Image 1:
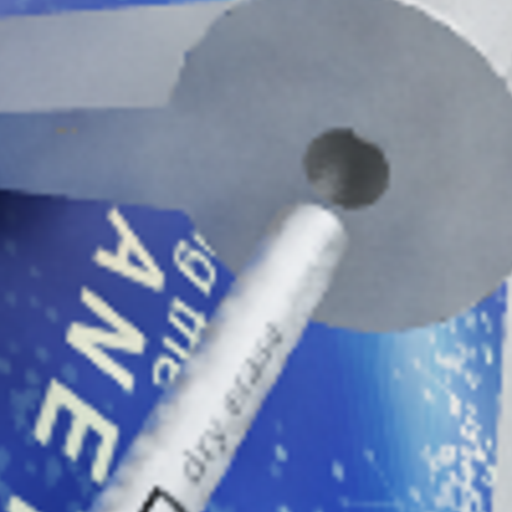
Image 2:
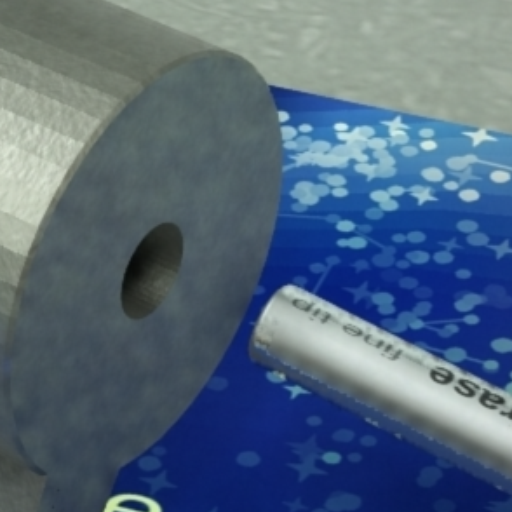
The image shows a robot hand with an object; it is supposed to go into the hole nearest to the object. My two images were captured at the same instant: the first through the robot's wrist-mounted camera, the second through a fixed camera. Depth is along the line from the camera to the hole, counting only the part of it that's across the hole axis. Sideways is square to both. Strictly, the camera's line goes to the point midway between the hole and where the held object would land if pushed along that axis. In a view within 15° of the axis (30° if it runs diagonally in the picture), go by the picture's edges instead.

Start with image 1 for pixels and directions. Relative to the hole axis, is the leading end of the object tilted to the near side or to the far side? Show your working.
If it were straight, the object would be seen about 35° from end-on
It's seen about 44° from end-on
Its tail end leans 44 - 35 = 9° to the far side, so its leading end points to the near side
=> near side
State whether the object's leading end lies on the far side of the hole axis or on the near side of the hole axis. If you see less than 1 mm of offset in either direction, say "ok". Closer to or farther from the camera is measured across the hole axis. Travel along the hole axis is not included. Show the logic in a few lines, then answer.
Image 1: leading end at (312, 231), hole at (346, 169)
Image 2: leading end at (268, 321), hole at (152, 271)
Let g be the gap along the axis, d the offset away from image 1's camera, and s the offset to the right in image 1
s ≈ 0.4 mm
In image 1 it looks 8.8 mm out along the axis: 0.53 g + 0.85 d = 8.8
In image 2 it looks 14.1 mm out along the axis: 0.88 g + 0.45 d + 0.16 s = 14.1
Solving: g = 15.6 mm, d = 0.6 mm
=> ok
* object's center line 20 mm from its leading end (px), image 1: (249, 337)
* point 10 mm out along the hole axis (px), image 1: (324, 205)
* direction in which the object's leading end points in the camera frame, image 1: [0.42, -0.65, 0.64]
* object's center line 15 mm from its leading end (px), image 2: (385, 380)
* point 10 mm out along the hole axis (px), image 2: (224, 303)
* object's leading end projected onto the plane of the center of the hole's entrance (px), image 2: (155, 270)
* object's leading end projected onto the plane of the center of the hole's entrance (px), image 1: (346, 173)
